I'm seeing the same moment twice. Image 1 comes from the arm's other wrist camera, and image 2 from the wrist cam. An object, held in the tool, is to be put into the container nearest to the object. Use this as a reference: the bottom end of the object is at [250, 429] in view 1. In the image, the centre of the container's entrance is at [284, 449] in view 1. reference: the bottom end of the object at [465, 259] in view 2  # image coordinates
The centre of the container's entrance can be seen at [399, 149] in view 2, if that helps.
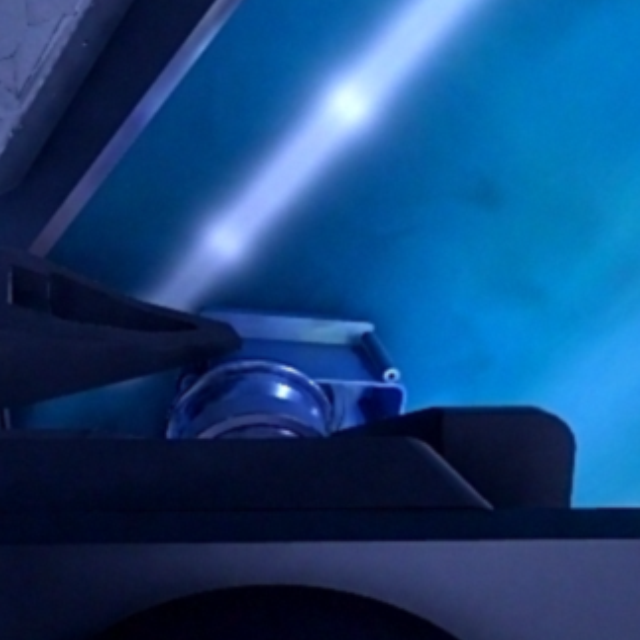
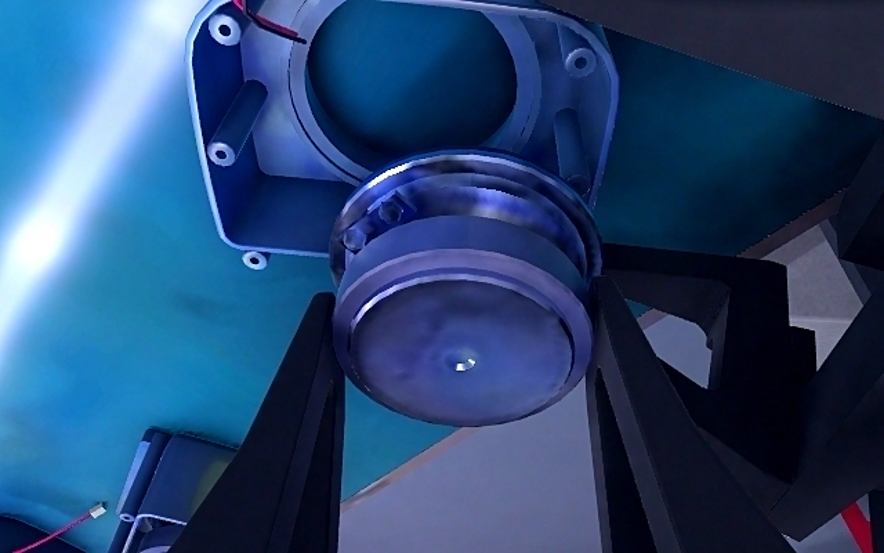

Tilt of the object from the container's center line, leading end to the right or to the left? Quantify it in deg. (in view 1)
0.4° left

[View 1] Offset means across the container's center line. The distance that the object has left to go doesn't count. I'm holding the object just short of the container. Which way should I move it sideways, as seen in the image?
Right.

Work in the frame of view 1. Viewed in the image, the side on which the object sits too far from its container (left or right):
Left

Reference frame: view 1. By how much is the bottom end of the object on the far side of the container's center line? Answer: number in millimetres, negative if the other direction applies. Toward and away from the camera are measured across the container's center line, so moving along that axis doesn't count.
-19

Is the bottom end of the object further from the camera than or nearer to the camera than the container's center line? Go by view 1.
nearer
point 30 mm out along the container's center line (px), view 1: [296, 512]
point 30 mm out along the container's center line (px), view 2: [381, 250]
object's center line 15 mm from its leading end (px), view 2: [462, 313]
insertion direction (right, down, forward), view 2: [0.06, -0.68, 0.73]
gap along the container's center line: 12 mm
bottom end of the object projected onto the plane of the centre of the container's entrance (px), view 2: [467, 222]
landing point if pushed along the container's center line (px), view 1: [248, 408]

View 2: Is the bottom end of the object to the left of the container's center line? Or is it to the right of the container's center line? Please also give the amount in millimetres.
15 mm right

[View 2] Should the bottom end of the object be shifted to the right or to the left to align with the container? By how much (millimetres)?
15 mm left
